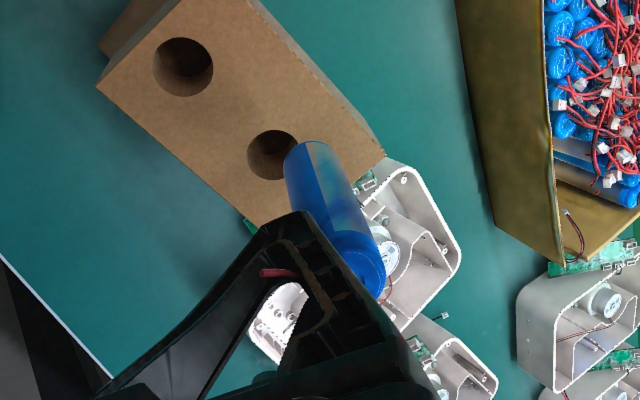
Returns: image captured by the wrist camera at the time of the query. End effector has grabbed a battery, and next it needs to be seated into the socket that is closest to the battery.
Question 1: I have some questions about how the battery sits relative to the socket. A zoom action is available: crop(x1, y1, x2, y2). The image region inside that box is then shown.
crop(140, 50, 430, 340)
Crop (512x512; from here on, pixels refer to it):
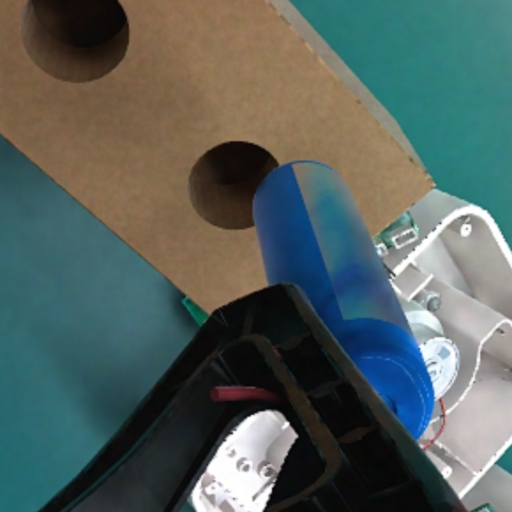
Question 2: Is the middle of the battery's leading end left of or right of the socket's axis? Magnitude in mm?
11.2 mm right
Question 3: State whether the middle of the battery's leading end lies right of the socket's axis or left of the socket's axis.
Right
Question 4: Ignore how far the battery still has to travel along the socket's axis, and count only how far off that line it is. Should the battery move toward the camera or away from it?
away
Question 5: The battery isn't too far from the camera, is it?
No, it isn't.
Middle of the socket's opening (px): (236, 186)
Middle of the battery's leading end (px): (301, 204)
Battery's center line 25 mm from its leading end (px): (321, 267)
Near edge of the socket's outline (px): (224, 142)
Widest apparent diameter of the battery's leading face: 99 px
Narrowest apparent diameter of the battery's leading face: 89 px
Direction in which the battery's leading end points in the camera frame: [-0.15, -0.46, 0.88]
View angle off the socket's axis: 24.1 deg
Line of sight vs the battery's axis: 25.5 deg
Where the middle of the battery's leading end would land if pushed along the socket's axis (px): (284, 152)
